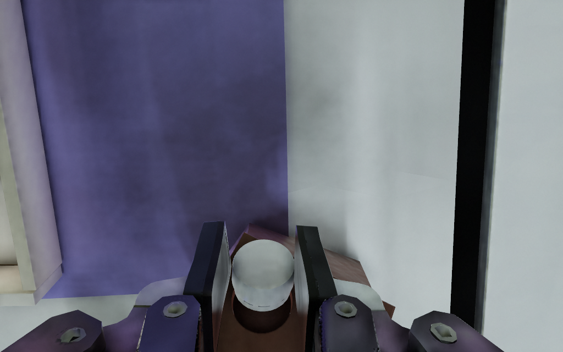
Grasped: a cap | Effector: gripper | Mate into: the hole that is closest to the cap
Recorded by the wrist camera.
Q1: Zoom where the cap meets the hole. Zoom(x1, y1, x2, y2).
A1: zoom(200, 200, 330, 330)
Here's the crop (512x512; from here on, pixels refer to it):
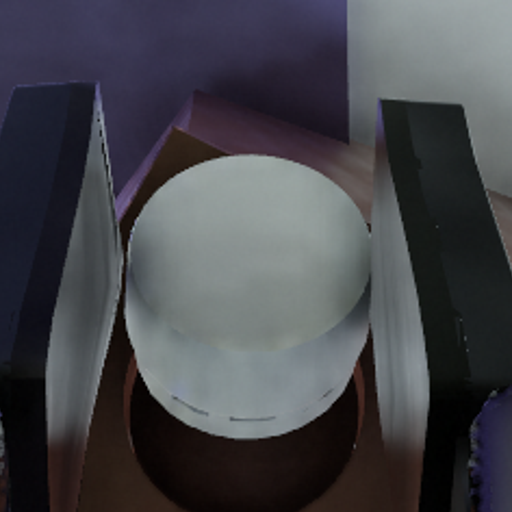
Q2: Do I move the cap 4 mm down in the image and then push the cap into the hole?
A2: Not yet. Tilt the cap's tail end 22° down in the image, pivoting on its leading end. Then make that move, and guide it straight in.
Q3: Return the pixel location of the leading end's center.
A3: (246, 337)
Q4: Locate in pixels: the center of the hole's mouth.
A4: (244, 395)
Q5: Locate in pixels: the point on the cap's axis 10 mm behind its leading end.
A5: (250, 271)
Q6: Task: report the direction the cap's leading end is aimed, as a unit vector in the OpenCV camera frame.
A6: [-0.07, 0.77, 0.64]
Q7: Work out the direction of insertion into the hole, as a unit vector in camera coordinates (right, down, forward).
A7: [-0.04, 0.47, 0.88]
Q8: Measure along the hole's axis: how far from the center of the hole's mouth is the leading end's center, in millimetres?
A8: Can't tell exactly from nearly end-on: about 0 to 15 mm. A side view would help.
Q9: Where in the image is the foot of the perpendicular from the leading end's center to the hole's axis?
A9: (244, 379)
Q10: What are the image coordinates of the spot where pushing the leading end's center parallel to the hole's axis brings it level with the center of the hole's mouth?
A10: (246, 355)
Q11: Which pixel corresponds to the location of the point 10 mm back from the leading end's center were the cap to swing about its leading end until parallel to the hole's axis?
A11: (246, 312)
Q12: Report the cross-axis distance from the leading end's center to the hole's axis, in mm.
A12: 4 mm
